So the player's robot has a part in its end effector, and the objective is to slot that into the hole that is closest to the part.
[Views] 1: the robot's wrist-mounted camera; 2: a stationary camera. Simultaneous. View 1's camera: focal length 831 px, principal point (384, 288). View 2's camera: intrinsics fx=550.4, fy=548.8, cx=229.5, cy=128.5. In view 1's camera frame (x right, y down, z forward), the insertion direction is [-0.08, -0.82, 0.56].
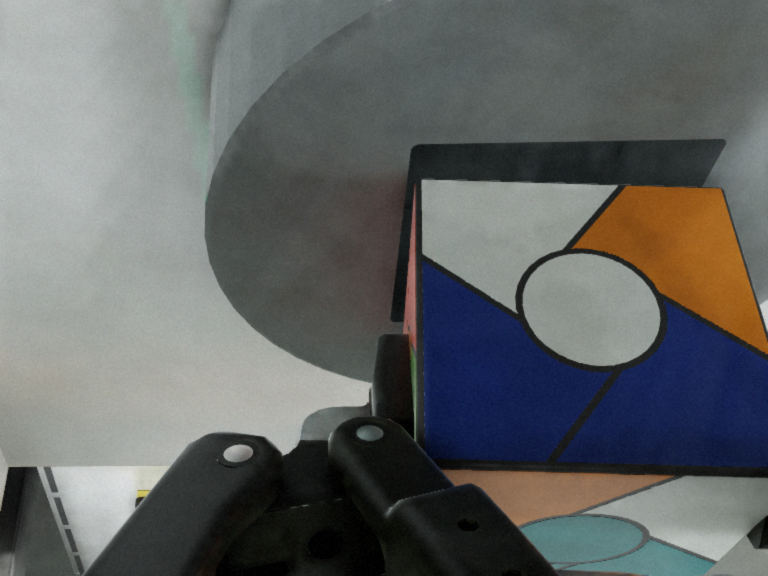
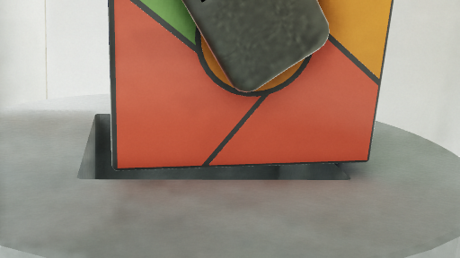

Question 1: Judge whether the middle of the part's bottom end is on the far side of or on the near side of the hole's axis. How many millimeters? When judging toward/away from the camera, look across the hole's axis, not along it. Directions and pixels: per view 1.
Far side, 5.2 mm
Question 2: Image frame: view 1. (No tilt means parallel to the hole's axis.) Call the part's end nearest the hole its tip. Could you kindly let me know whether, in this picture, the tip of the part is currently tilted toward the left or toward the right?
The tip is tilted toward the right.
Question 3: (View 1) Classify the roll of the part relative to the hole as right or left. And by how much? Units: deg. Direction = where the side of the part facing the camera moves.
Left, 2°
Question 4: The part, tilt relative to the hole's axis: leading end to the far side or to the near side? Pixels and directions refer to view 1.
Far side
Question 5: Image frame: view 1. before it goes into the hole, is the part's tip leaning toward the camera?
no
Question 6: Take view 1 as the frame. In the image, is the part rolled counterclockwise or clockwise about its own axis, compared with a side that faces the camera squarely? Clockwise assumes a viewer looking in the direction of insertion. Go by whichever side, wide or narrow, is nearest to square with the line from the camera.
Clockwise
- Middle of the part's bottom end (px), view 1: (543, 274)
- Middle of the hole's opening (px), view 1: (538, 241)
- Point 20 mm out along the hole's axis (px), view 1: (557, 322)
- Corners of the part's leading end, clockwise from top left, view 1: (415, 175), (726, 184), (641, 350), (401, 343)
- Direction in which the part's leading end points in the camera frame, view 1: [0.02, -0.80, 0.59]
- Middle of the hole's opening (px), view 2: (203, 141)
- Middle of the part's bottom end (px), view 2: (223, 122)
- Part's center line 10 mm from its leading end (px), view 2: (225, 86)
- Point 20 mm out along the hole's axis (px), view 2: (207, 65)
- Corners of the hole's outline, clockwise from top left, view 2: (95, 113), (283, 117), (352, 180), (76, 179)
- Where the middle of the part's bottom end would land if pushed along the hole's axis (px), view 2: (222, 140)
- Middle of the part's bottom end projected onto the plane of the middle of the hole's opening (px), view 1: (538, 256)
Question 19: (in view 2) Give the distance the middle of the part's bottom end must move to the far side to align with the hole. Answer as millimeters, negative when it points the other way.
-1.9
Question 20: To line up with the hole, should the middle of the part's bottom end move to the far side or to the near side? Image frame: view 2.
Near side
